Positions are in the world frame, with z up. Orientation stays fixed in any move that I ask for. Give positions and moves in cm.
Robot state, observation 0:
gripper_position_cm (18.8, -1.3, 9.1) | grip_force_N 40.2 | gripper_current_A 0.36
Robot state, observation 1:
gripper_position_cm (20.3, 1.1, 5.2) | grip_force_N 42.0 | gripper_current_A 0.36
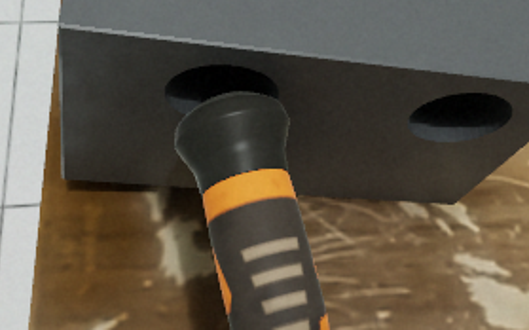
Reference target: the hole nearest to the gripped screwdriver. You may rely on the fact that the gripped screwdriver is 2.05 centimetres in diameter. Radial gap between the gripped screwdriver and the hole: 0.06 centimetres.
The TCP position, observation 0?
(18.8, -1.3, 9.1)
